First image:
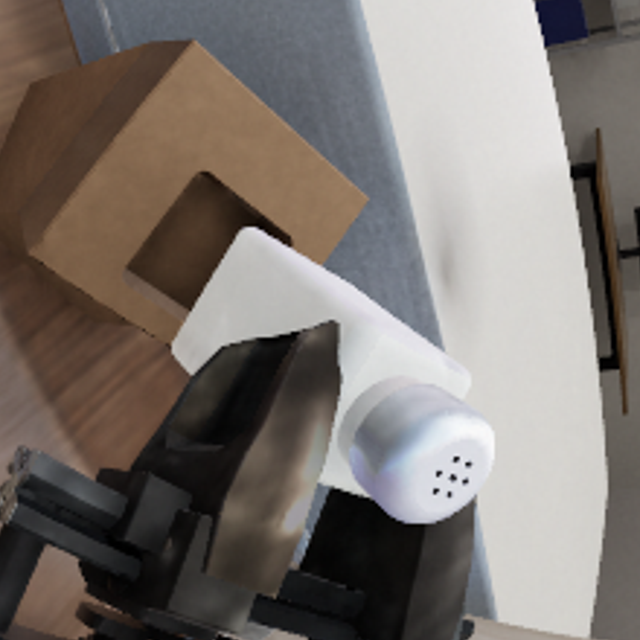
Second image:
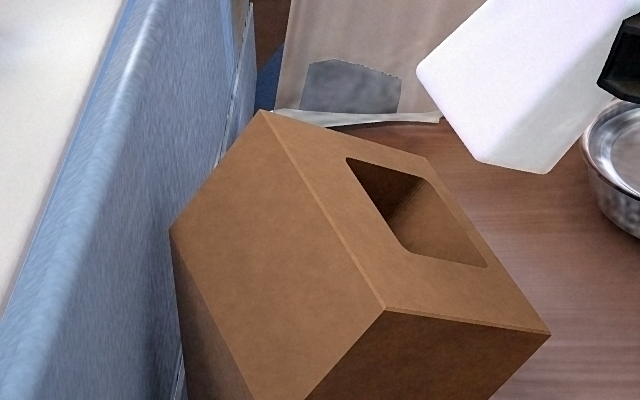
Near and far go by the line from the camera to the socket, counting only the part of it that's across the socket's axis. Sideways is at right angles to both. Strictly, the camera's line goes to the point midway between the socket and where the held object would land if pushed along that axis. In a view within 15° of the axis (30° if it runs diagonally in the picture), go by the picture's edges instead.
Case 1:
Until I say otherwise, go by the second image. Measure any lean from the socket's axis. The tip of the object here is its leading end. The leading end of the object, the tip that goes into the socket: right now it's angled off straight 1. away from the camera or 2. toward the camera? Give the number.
1
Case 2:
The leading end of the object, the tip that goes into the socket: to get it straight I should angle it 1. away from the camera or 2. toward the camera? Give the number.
2
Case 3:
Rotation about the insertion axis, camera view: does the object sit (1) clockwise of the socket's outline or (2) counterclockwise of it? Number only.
2
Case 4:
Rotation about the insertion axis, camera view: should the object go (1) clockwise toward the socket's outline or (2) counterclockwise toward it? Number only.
1
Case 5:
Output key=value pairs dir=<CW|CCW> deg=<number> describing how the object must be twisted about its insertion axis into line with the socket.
dir=CW deg=6
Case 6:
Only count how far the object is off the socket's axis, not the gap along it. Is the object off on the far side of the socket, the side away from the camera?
Yes
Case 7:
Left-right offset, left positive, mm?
3.1 mm
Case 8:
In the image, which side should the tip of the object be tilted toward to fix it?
Right
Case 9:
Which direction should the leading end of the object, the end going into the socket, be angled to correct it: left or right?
right
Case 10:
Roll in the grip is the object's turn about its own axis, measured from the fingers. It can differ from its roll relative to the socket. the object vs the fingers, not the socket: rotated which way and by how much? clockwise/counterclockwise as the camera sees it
counterclockwise, 7°
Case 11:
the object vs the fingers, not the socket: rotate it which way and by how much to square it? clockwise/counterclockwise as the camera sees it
clockwise, 7°
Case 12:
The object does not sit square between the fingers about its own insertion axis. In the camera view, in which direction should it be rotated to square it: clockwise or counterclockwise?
Clockwise
